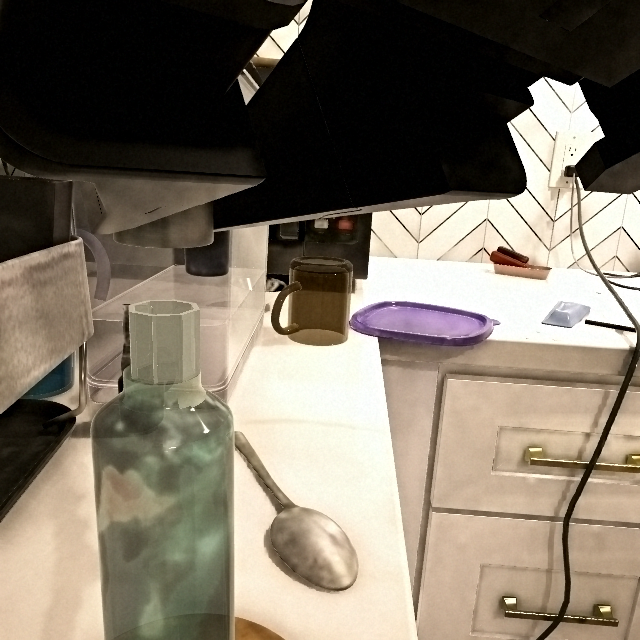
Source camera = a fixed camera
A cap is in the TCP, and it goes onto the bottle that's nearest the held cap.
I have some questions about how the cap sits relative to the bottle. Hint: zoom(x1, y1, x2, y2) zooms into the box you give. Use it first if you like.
zoom(90, 200, 250, 360)
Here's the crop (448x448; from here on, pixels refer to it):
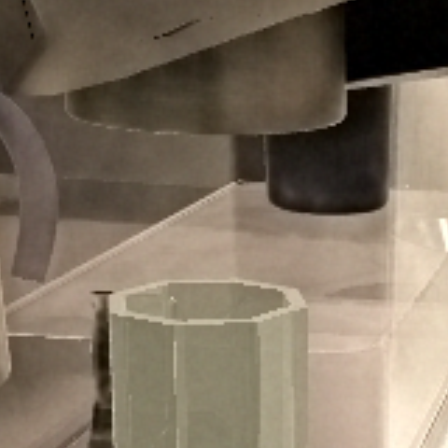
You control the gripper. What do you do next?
Shift the cap 3.0 mm further from the camera. Then guide it straight on.
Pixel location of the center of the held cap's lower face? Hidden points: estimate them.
(208, 114)
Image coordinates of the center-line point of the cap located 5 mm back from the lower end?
(207, 55)
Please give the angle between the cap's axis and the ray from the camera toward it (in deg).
82°
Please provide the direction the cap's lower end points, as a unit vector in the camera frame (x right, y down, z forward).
[-0.06, 0.96, 0.28]
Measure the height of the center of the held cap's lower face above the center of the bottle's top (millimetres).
17.1 mm
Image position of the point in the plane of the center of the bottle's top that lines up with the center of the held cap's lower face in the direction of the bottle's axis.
(212, 308)
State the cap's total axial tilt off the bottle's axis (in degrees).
1°
